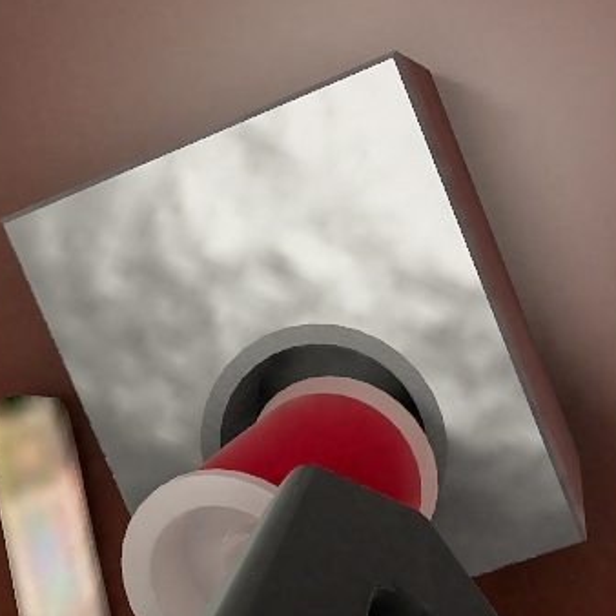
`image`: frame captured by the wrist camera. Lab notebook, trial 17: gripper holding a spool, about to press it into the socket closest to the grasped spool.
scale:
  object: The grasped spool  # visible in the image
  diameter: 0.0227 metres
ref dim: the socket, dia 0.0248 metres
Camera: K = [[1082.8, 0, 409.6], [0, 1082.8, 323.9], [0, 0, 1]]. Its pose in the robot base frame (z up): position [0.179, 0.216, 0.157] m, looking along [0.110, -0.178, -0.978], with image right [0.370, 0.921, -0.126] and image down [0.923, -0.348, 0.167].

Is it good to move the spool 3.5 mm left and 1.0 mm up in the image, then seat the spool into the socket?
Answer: Not yet. Tilt the spool's rear end 11 deg right and 7 deg up in the image, pivoting on its leading end. Then make that move, and slide it straight in.

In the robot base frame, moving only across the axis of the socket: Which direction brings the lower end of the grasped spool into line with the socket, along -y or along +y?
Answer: -y

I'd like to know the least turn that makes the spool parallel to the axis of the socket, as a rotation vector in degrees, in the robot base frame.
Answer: [-13, -2, 0]

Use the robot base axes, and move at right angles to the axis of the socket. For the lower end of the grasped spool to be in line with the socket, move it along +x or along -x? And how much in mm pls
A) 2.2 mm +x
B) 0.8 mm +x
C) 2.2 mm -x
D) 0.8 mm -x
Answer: C

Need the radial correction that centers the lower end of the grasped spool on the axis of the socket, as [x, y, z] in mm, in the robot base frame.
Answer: [-2.2, -2.9, 0.0]

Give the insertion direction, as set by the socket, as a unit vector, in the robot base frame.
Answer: [0.00, 0.00, -1.00]

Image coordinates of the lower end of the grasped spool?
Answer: (344, 469)

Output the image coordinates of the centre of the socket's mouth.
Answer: (322, 447)

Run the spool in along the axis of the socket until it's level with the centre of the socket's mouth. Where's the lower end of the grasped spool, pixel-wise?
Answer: (351, 456)
